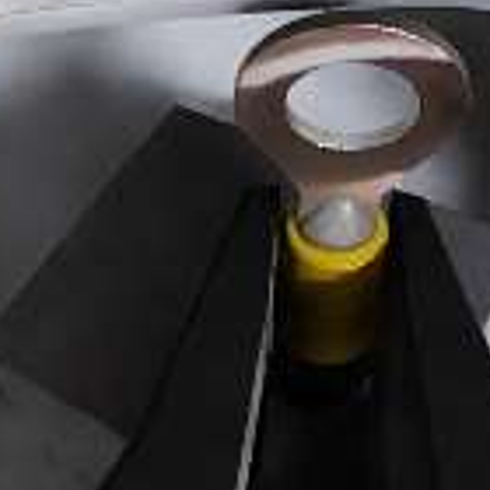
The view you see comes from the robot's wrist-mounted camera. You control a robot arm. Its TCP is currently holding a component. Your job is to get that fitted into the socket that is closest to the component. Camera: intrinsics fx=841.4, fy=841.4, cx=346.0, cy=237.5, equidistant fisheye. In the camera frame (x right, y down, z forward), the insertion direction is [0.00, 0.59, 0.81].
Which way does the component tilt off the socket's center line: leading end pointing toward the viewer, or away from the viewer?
away
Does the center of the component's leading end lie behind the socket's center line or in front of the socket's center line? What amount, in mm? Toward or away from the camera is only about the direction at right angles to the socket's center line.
in front, 1.9 mm
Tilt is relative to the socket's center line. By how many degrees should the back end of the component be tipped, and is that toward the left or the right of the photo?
4°, toward the left.
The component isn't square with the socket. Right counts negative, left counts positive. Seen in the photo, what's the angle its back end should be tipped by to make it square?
4°
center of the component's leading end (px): (325, 313)
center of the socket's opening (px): (311, 352)
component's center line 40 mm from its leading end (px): (356, 65)
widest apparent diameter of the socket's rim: 123 px
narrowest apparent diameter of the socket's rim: 108 px
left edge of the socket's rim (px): (250, 356)
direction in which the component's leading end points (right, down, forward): [-0.08, 0.50, 0.86]
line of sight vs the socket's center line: 28 degrees
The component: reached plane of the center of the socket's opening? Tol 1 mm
no
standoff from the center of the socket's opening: 12.3 mm
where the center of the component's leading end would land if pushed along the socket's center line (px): (327, 365)
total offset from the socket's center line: 2.6 mm
